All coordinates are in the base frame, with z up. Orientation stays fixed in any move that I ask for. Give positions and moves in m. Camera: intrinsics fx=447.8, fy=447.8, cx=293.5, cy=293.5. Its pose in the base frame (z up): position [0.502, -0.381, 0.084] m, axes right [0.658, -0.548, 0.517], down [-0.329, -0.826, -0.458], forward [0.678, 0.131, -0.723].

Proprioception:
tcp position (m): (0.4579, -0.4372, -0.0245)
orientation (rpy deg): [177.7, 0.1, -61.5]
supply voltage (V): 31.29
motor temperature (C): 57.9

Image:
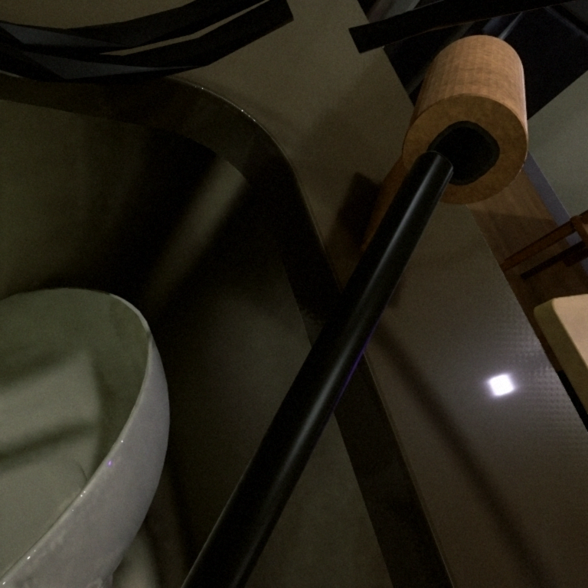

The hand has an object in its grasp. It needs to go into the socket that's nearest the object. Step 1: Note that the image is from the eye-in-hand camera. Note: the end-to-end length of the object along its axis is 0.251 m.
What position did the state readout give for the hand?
(0.4579, -0.4372, -0.0245)
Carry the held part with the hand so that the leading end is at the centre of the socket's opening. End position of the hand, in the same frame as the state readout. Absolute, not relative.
(0.4779, -0.4359, -0.0269)
